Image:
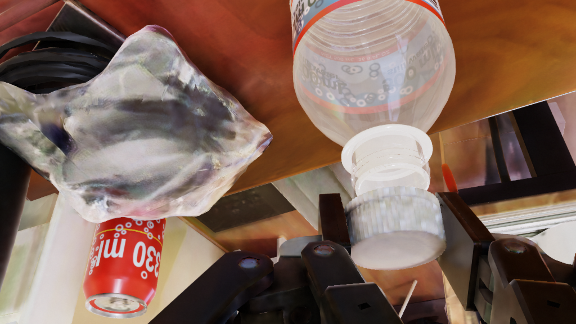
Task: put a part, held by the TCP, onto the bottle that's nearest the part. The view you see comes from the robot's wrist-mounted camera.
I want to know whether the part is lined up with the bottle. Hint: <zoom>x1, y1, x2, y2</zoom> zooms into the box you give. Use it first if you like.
<zoom>280, 80, 450, 250</zoom>
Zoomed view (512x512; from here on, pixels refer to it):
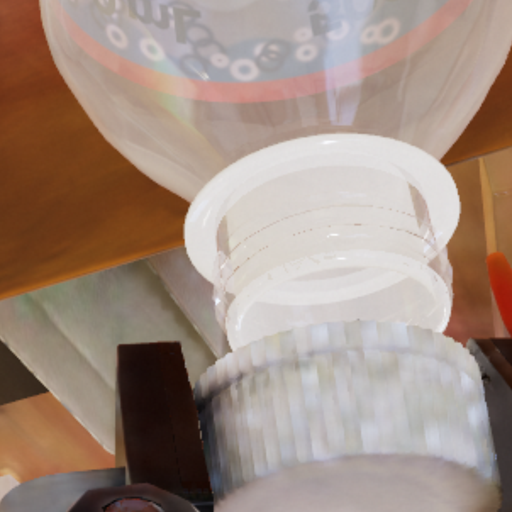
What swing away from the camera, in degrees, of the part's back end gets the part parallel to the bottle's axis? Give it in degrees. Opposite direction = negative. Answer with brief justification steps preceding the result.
If it were straight, the part would be seen about 60° from end-on
It's seen about 62° from end-on
Its back end leans 62 - 60 = 2° farther from the camera, so its leading end points closer to the camera
Answer: -2
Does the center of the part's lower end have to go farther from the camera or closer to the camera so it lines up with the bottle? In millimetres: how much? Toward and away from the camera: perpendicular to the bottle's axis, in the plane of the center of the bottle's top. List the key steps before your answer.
Leading end at (331, 392), bottle at (338, 325)
Gap along the axis ≈ 11.4 mm
Pushed straight on, it lands at (317, 302)
Its miss has a component of 25.5 px closer to the camera
Scale that way ≈ 4.89 px/mm
Offset = 25.5 / 4.89 = 5.2 mm
Answer: farther, 5.2 mm
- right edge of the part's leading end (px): (479, 371)
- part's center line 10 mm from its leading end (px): (345, 478)
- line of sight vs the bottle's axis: 58 degrees
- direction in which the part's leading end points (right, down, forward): [-0.03, -0.82, 0.57]
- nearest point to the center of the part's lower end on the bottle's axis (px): (353, 413)
